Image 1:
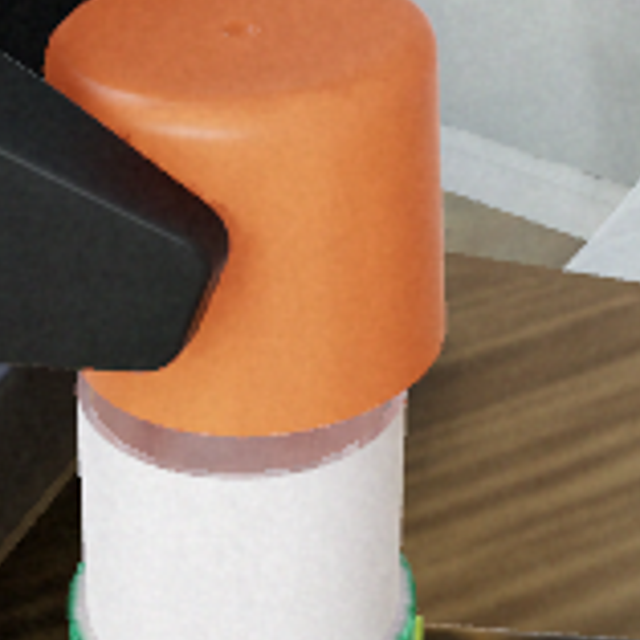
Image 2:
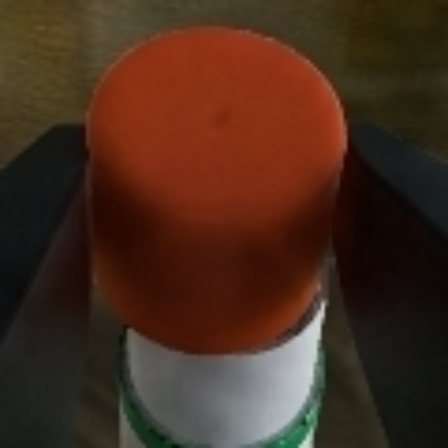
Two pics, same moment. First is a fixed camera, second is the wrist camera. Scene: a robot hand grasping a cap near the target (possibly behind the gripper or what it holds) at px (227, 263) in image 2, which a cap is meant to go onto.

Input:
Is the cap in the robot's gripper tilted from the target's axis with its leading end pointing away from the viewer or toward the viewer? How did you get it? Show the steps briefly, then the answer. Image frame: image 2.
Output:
If it were straight, the cap would be seen about 36° from end-on
It's seen about 33° from end-on
Its top leans 36 - 33 = 3° toward the viewer, so its leading end points away from the viewer
=> Away

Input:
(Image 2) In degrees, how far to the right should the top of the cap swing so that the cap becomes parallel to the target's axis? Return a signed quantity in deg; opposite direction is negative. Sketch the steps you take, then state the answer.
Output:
Leading end at [206, 247]
20 mm back along its center line: [215, 134]
If it were straight, that would be at [213, 125]
The difference has a component of 2.8 px to the right
At about 10.05 px/mm, that's 2.8 / 10.05 = 0.3 mm
Its top leans asin(0.3 / 20) = 1° that way, so its leading end points to the left
=> -1

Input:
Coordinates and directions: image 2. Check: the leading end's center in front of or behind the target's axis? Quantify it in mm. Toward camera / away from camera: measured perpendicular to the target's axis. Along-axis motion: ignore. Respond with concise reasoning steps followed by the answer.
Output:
Image 2: leading end at [206, 247], target at [227, 263]
Image 1: leading end at [261, 331], target at [242, 379]
Let g be the gap along the axis, d the offset away from image 2's camera, and s the offset to the right in image 2
s ≈ -2.5 mm
In image 2 it looks 1.5 mm out along the axis: 0.58 g + 0.81 d + 0.01 s = 1.5
In image 1 it looks 3.3 mm out along the axis: 0.82 g - 0.29 d - 0.49 s = 3.3
Solving: g = 2.6 mm, d = 0.1 mm
=> 0.1 mm behind

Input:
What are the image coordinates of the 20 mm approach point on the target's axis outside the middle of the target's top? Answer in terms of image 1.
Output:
[241, 124]

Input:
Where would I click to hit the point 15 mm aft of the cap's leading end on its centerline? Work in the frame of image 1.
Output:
[248, 141]

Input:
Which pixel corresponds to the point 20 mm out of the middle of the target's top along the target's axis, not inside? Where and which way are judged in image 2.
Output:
[236, 145]

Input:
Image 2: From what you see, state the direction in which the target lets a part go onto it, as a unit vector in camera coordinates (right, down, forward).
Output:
[-0.01, 0.78, 0.62]

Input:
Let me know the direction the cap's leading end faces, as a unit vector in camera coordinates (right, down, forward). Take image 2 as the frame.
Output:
[-0.02, 0.75, 0.67]

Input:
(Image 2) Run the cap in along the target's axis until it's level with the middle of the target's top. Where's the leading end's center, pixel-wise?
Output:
[206, 261]

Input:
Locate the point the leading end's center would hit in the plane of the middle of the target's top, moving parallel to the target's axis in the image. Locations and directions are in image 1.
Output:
[261, 362]
